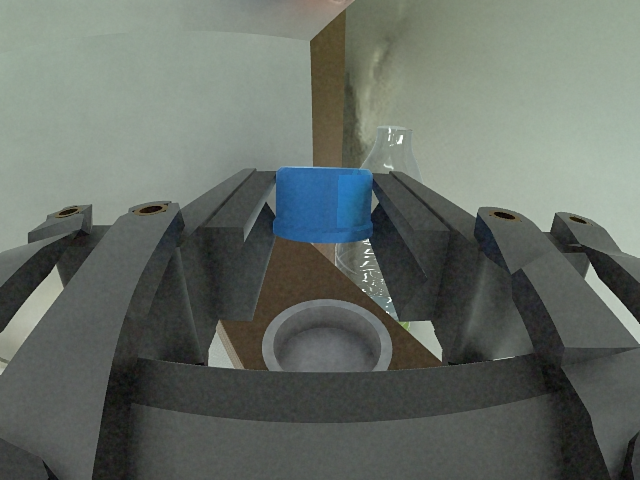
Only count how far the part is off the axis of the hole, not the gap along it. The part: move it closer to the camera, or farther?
Closer

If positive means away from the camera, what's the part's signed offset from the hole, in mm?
+19.7 mm

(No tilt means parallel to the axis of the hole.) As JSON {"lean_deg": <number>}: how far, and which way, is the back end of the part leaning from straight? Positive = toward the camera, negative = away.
{"lean_deg": -18}

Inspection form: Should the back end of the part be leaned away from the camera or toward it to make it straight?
The back end should be leaned 18° toward the camera.

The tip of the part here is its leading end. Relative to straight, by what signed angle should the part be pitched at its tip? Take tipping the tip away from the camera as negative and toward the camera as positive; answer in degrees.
-18°

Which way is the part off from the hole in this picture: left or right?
left
